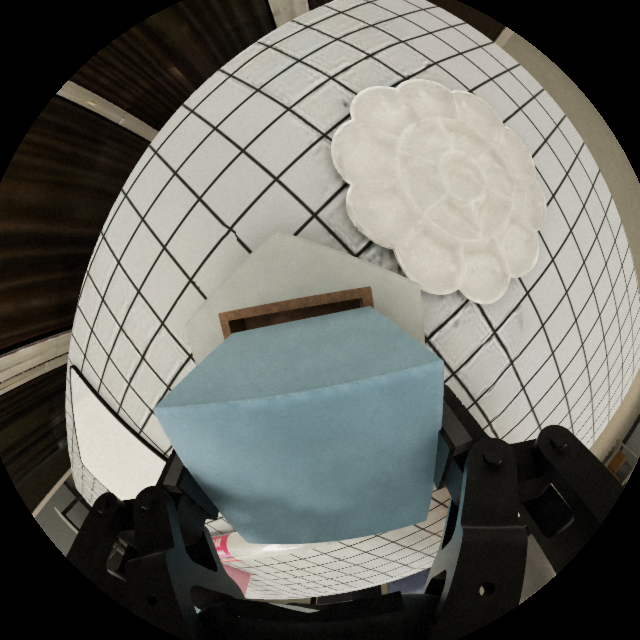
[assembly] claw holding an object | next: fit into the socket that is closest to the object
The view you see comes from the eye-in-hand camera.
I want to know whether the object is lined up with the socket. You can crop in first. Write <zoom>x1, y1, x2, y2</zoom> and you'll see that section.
<zoom>120, 230, 470, 580</zoom>
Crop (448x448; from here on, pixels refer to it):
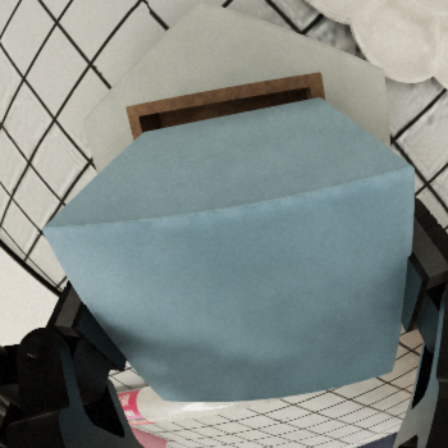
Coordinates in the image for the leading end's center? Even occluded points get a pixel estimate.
(248, 195)
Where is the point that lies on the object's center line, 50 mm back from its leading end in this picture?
(250, 278)
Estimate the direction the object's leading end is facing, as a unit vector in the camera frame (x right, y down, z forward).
[-0.03, -0.22, 0.97]
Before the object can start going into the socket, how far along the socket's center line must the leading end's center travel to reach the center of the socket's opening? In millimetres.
5.7 mm
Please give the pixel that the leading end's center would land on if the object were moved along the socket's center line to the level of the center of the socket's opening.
(249, 190)
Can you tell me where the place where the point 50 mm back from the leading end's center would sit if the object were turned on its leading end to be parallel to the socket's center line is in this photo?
(231, 276)
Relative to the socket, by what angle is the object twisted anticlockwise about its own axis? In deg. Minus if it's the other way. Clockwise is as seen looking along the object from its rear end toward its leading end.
1
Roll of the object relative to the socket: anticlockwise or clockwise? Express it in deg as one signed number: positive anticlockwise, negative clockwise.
1
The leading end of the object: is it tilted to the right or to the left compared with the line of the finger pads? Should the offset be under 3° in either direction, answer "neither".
neither
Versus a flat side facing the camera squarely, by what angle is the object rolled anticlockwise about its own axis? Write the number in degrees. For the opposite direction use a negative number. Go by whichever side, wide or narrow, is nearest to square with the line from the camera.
10
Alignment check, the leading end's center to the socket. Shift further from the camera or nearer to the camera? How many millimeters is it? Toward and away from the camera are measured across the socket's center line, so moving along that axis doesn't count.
Nearer, 0.7 mm
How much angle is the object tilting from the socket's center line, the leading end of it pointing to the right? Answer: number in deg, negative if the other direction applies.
-6
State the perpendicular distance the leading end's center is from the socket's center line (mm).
6.1 mm
